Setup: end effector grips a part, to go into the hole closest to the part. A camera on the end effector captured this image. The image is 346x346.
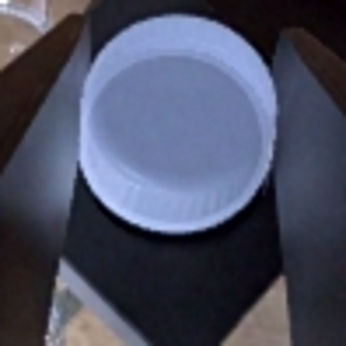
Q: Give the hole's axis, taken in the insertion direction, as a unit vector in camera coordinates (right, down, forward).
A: [-0.06, 0.47, 0.88]

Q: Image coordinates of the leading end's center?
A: [174, 135]

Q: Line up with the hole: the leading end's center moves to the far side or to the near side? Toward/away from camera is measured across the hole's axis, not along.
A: far side

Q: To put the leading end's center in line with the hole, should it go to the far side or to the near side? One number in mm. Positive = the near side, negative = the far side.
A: -2.5

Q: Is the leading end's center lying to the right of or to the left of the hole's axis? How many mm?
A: left, 0.8 mm

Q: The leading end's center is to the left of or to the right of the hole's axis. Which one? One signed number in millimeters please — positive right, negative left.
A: -0.8

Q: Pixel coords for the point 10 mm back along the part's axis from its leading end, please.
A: [179, 109]

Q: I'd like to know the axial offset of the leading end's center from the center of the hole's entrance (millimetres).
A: 12.8 mm

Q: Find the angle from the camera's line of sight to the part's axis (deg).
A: 21°

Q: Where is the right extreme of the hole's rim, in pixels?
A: [271, 167]

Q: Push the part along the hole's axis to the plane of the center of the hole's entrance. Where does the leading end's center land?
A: [169, 164]

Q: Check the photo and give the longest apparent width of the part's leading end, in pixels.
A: 196 px

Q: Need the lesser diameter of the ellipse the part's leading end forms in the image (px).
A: 184 px

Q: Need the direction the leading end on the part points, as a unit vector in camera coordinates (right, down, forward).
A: [-0.07, 0.46, 0.88]

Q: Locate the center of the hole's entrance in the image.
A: [177, 150]

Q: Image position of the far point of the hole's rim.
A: [191, 65]
